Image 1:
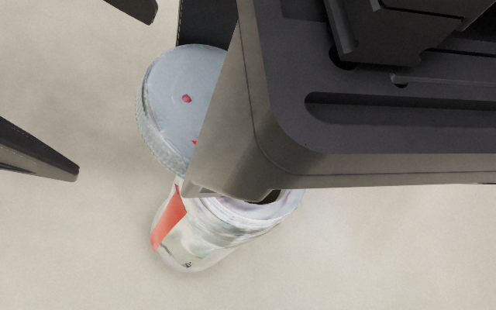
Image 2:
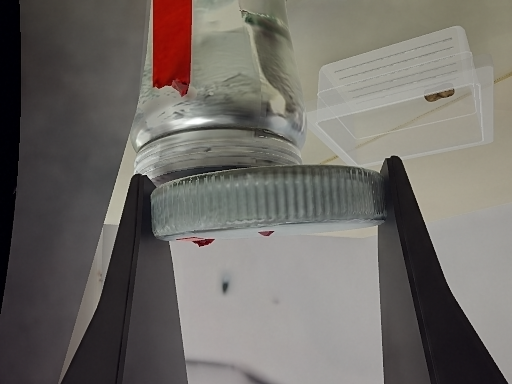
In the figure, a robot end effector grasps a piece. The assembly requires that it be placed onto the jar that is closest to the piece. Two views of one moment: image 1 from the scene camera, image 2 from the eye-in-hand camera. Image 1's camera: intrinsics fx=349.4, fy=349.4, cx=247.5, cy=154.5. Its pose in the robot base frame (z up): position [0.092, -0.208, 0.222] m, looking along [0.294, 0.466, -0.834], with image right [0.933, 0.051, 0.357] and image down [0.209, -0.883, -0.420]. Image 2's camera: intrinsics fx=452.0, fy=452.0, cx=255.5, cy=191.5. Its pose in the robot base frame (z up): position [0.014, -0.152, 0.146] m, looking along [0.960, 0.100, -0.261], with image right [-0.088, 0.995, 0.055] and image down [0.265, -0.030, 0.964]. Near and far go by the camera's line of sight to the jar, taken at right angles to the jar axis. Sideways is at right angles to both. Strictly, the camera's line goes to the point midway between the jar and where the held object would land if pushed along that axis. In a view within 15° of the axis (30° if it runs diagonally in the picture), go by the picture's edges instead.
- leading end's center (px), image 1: x=209, y=120
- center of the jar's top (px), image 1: x=255, y=162
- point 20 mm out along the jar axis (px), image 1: x=278, y=138
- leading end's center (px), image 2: x=266, y=187
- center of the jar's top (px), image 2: x=220, y=191
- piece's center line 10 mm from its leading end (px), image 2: x=269, y=230
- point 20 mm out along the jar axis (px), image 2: x=223, y=264
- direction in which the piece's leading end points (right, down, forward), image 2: [-0.07, -0.99, 0.14]
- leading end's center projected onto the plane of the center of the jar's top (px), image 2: x=265, y=167
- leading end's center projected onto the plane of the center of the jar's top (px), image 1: x=205, y=127
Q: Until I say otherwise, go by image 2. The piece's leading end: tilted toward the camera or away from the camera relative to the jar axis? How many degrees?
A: toward, 7.2 deg
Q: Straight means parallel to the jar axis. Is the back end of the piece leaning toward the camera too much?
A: No
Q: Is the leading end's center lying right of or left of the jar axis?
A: right
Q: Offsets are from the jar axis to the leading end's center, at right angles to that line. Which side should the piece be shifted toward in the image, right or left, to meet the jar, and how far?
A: Left, 11.7 mm
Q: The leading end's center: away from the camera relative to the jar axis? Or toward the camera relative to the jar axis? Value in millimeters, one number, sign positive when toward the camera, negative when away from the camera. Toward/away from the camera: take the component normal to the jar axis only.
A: 19.7
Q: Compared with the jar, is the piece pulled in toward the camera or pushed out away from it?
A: Pulled in
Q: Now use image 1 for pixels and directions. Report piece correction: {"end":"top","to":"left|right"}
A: {"end":"top","to":"left"}
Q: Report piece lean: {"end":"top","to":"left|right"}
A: {"end":"top","to":"right"}
